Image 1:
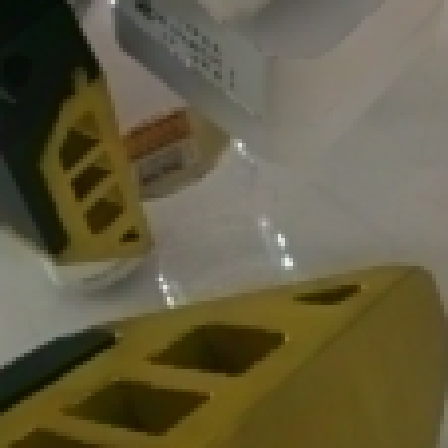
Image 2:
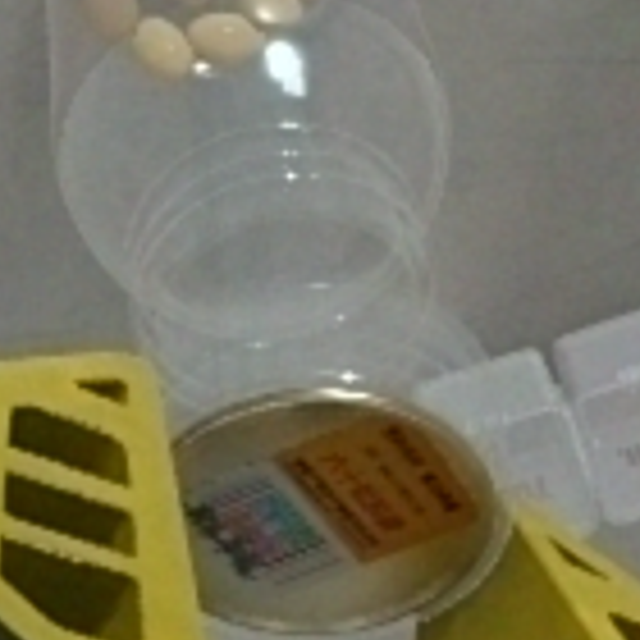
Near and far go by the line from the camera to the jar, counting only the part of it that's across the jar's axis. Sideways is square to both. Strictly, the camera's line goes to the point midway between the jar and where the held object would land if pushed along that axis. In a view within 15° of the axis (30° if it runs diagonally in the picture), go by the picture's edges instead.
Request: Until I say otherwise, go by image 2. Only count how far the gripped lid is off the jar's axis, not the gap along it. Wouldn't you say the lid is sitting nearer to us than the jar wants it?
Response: Yes
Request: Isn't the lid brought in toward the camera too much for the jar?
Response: Yes
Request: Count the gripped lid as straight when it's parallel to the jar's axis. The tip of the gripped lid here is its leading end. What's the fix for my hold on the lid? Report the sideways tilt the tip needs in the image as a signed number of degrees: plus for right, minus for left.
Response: -6°
